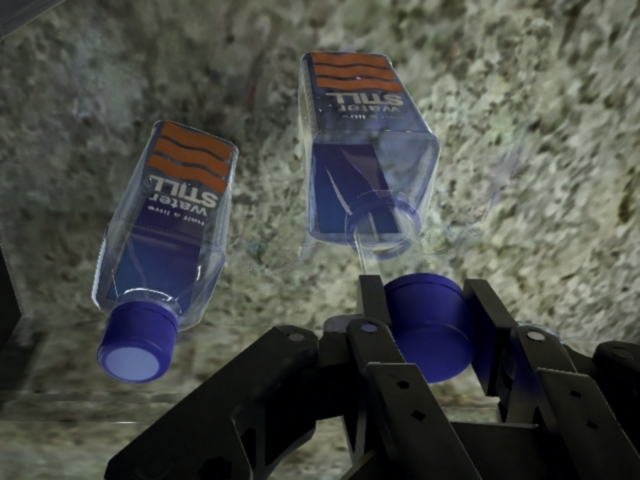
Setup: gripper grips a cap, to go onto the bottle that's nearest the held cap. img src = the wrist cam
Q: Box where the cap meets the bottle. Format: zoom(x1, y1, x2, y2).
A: zoom(300, 190, 500, 390)
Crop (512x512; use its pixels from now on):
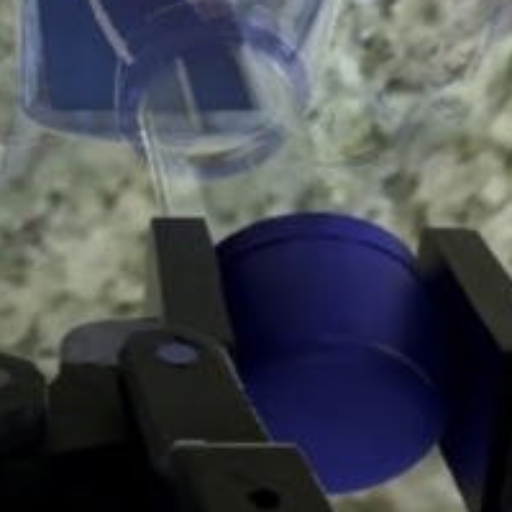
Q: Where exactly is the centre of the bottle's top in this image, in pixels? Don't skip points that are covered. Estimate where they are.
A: (238, 185)
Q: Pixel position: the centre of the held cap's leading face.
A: (304, 297)
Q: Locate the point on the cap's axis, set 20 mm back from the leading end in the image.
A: (322, 416)
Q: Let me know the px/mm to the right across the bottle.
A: 6.6
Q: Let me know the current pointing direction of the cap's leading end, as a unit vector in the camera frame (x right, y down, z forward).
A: [0.05, -0.63, 0.77]
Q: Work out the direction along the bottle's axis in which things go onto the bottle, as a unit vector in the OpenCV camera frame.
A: [-0.08, -0.60, 0.80]
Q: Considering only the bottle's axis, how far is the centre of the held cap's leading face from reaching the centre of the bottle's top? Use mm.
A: 25.1 mm
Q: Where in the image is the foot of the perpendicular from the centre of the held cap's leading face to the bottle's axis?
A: (274, 302)
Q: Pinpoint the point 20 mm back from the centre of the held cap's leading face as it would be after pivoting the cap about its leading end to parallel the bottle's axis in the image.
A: (342, 412)
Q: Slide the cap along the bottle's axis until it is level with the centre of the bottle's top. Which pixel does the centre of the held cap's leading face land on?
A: (265, 179)
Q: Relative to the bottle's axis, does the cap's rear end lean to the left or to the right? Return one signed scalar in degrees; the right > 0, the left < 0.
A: -7.3
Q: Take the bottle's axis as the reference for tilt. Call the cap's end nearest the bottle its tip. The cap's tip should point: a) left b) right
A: a
